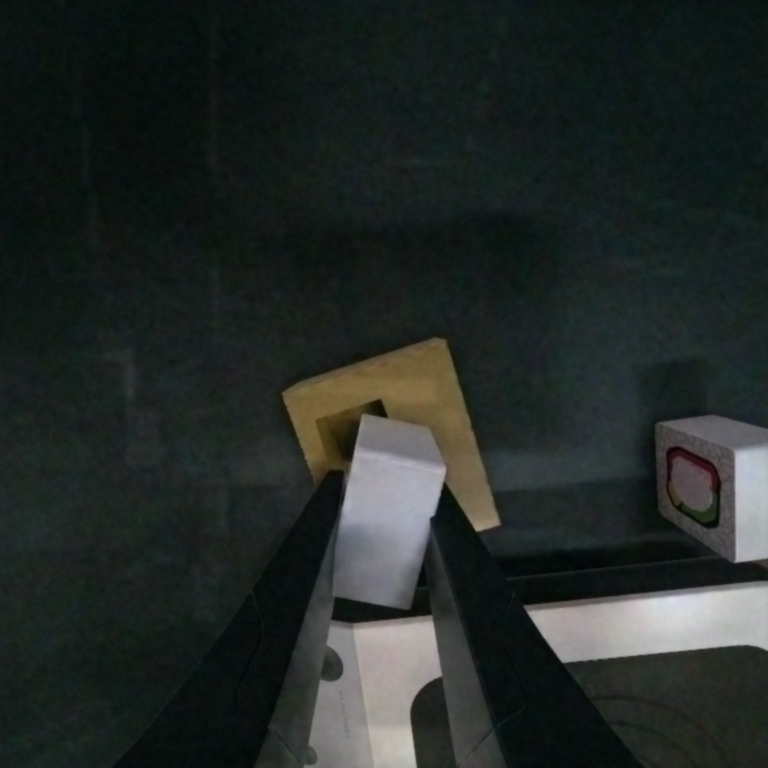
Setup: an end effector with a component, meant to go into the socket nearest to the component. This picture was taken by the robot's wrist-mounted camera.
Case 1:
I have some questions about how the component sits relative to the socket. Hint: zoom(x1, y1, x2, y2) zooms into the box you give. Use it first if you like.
zoom(220, 320, 510, 610)
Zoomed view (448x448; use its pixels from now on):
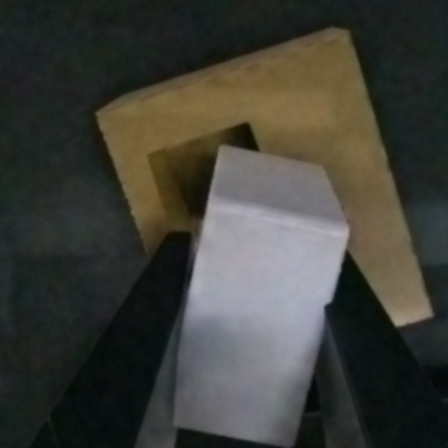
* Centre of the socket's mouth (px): (227, 224)
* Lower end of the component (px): (251, 240)
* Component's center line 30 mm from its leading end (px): (252, 328)
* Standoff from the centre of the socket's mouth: 1.3 mm
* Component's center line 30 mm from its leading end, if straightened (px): (250, 325)
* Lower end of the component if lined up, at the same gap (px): (227, 227)
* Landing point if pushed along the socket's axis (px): (251, 237)

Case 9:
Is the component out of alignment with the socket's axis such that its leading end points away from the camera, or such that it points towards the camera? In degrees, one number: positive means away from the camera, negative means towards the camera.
-1

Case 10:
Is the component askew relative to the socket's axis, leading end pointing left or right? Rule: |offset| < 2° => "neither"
neither

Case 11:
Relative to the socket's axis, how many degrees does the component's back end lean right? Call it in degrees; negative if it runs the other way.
1

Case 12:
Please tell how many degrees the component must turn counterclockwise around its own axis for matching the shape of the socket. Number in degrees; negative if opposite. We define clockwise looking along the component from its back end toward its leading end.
30

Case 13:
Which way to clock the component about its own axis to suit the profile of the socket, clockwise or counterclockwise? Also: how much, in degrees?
Counterclockwise, 30°

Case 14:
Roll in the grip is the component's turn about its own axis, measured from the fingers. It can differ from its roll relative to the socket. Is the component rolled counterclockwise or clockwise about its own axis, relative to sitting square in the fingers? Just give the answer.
Clockwise
